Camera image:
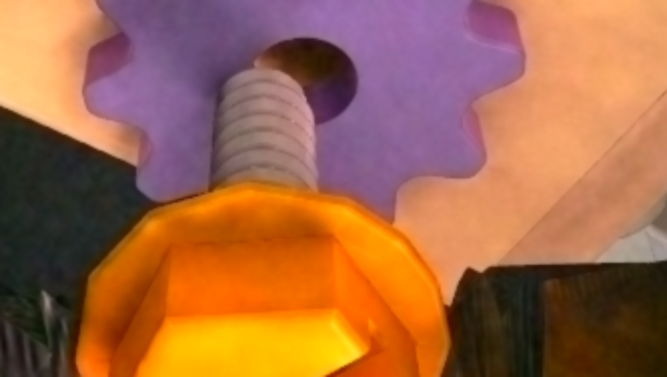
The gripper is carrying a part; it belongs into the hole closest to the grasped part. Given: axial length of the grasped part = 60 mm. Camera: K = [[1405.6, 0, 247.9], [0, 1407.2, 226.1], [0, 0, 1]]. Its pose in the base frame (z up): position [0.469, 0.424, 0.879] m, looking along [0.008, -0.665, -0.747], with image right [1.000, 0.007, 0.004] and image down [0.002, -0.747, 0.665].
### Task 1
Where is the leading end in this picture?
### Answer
(260, 106)
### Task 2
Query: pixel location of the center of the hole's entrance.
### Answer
(302, 84)
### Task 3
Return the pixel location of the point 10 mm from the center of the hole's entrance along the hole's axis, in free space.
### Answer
(305, 134)
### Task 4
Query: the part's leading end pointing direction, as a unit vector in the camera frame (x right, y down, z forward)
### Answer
[0.01, -0.52, 0.85]
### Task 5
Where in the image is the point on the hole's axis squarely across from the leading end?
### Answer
(303, 105)
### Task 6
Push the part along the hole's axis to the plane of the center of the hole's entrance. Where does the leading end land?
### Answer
(260, 84)
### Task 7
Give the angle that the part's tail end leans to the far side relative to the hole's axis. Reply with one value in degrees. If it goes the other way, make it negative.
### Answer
-10
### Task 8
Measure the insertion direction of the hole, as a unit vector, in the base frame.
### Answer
[0.00, 0.00, -1.00]
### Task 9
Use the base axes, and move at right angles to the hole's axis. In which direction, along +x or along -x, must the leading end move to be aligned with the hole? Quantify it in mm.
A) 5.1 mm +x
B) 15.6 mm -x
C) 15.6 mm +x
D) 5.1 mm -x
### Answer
A
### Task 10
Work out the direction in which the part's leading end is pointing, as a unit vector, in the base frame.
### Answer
[0.02, -0.17, -0.98]
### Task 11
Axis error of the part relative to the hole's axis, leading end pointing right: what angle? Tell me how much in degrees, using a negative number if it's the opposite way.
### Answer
+1
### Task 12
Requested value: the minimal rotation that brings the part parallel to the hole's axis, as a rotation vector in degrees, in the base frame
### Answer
[10, 1, 0]
